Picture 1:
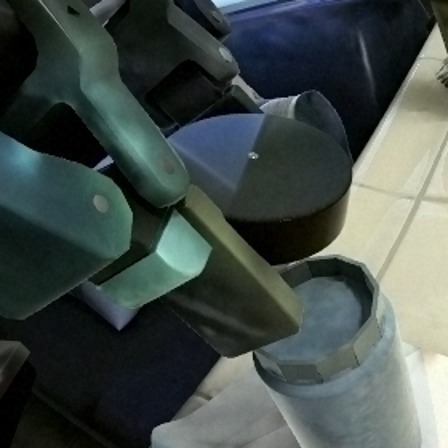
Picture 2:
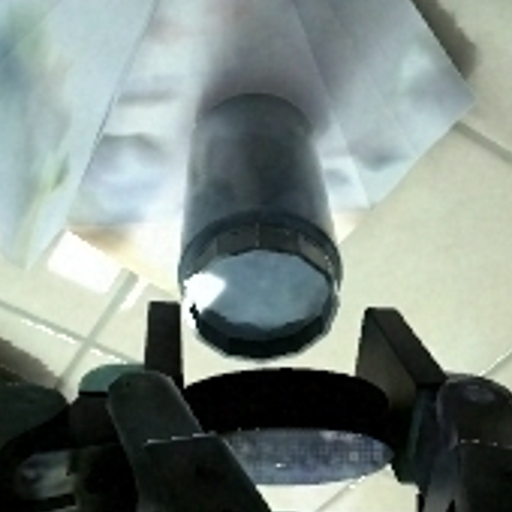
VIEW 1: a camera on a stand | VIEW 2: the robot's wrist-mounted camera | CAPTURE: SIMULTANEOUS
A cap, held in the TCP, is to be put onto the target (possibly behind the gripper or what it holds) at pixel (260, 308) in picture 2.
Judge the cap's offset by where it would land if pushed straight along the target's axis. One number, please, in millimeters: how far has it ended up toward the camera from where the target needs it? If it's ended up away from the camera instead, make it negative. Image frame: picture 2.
+3 mm
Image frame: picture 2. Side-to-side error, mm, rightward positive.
2 mm
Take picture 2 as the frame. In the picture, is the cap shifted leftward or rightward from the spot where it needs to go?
It's shifted rightward.
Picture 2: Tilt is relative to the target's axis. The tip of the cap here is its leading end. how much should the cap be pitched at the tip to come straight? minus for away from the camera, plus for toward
-24°
